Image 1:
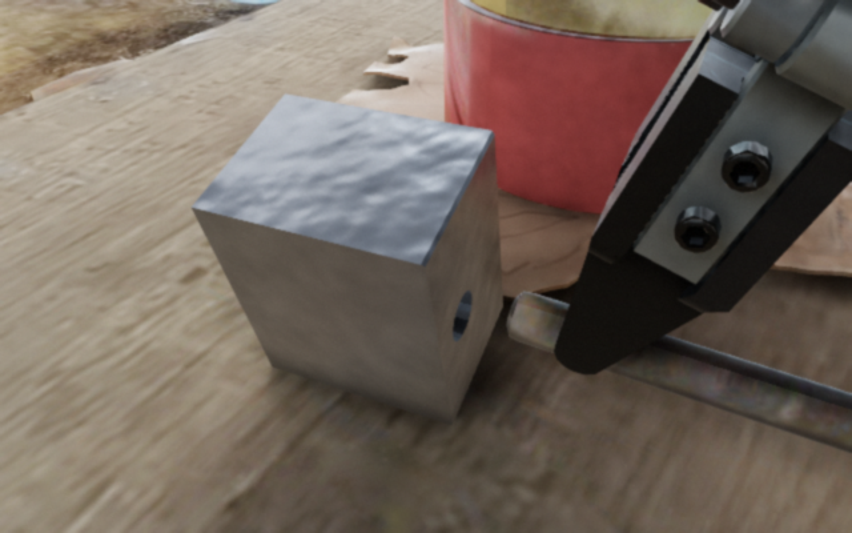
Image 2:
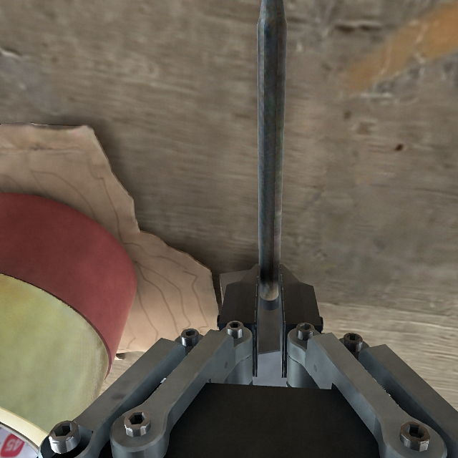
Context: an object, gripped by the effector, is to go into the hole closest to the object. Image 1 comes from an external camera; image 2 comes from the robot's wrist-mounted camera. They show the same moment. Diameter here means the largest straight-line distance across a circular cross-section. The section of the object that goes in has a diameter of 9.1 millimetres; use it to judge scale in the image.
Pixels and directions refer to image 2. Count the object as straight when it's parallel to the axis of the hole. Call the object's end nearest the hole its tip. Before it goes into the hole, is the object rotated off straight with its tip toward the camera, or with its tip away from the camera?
It's rotated with its tip toward the camera.
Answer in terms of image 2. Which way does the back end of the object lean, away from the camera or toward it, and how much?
Away from the camera, 5 degrees.
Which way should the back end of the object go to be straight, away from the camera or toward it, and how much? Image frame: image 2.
Toward the camera, 5 degrees.
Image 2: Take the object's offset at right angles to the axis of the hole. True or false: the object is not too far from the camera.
True
